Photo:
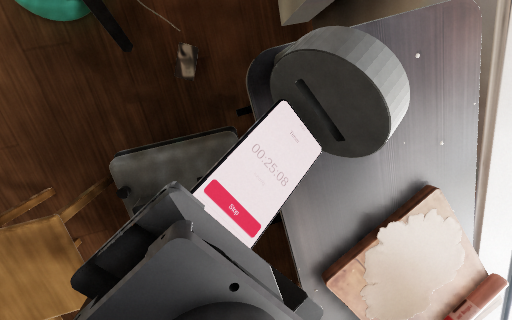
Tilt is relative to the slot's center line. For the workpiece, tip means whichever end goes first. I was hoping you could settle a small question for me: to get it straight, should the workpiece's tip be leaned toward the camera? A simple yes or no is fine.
Yes
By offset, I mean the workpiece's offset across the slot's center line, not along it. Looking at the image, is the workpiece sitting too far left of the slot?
Yes
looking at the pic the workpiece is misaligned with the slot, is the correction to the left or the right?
to the right
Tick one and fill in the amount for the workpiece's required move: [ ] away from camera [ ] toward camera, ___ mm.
Toward camera, 21 mm
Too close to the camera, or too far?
Too far.
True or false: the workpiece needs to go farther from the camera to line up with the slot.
False
